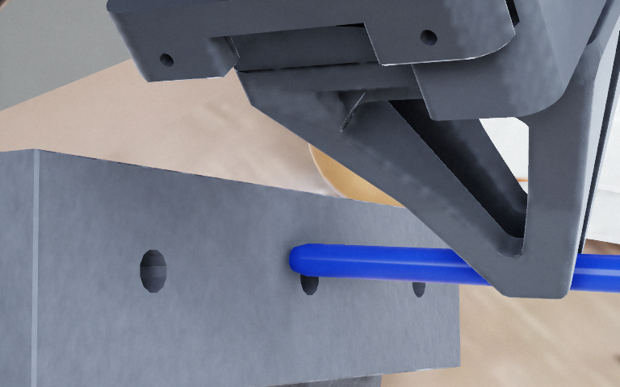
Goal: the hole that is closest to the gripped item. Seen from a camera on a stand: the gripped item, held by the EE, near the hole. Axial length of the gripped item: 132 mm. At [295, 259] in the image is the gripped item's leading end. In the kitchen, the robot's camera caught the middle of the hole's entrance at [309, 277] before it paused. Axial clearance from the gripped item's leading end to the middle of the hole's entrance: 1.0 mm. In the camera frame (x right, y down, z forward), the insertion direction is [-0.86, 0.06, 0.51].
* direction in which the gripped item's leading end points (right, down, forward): [-0.86, -0.01, 0.52]
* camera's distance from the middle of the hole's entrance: 29.8 cm
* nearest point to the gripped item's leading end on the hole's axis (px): [313, 277]
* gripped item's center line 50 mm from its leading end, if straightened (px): [492, 252]
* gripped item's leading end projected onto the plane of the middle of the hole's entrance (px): [291, 259]

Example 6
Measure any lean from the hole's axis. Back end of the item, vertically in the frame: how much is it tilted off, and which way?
4°, down

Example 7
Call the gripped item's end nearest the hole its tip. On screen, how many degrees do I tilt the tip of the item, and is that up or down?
4°, down

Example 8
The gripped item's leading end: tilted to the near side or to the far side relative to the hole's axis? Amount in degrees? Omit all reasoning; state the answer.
far side, 1 degree

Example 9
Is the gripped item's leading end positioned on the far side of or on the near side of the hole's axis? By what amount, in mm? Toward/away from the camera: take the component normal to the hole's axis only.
near side, 8.0 mm
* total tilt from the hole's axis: 4 degrees
